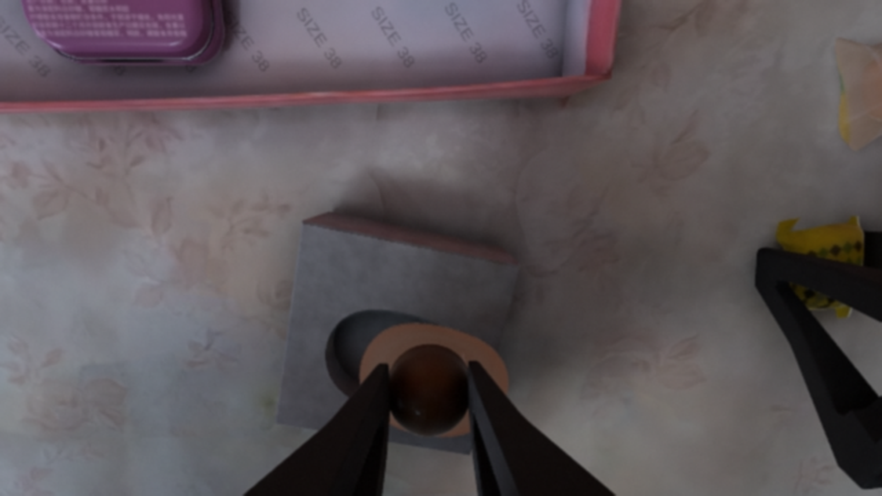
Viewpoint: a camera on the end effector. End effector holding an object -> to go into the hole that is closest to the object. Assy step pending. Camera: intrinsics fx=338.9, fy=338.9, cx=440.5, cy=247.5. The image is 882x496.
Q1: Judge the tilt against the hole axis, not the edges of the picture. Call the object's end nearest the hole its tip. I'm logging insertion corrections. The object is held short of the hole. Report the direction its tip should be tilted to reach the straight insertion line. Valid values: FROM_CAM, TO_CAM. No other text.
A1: TO_CAM
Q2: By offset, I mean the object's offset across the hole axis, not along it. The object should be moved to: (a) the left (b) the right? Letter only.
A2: a
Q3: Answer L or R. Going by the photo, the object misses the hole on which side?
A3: R
